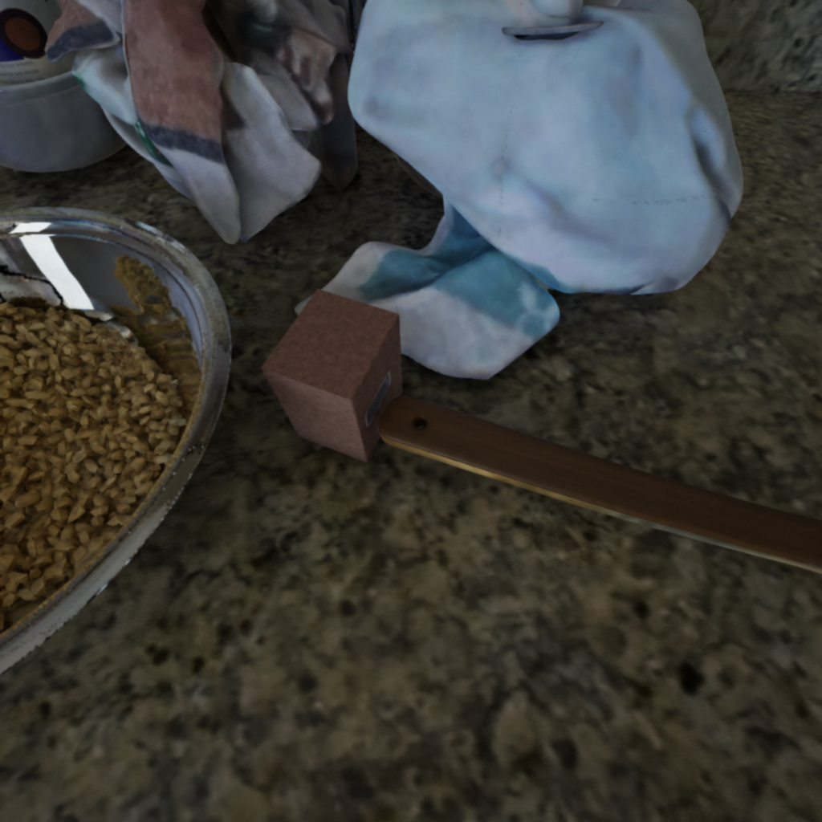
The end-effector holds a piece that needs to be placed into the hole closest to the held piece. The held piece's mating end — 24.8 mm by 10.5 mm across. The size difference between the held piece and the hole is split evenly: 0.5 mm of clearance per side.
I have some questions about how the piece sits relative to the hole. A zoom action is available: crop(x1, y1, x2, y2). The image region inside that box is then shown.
crop(300, 290, 600, 590)
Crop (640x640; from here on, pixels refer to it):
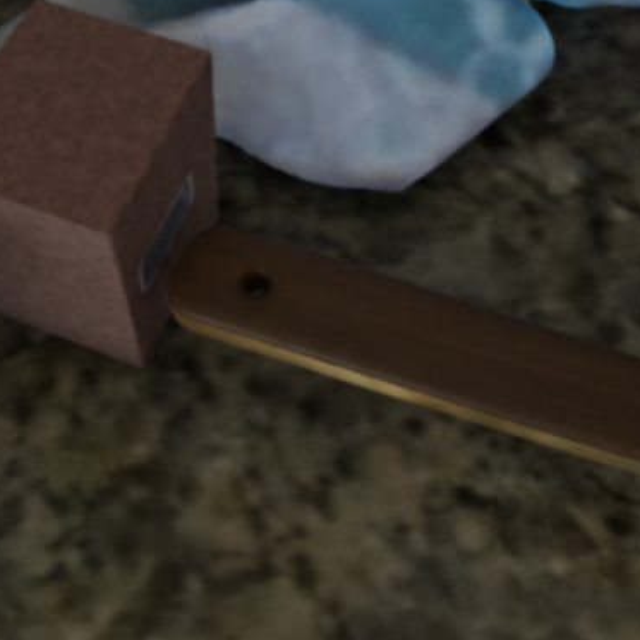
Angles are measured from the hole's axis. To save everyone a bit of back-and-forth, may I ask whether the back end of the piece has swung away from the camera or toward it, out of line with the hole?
Toward
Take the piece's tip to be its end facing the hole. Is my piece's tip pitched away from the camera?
Yes.
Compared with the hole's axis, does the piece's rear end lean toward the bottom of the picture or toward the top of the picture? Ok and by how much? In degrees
up, 2°
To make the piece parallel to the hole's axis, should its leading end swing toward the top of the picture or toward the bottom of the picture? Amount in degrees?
up, 2°
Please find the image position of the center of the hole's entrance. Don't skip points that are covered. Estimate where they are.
[167, 232]
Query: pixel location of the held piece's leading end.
[179, 268]
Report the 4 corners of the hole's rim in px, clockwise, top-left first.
[188, 175], [191, 202], [145, 289], [140, 265]
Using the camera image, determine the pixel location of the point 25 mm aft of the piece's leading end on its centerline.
[282, 301]
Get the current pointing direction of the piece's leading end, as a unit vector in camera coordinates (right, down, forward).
[-0.91, -0.28, 0.29]
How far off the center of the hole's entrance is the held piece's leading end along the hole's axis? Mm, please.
6 mm
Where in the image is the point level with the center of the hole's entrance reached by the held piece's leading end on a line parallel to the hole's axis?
[154, 260]
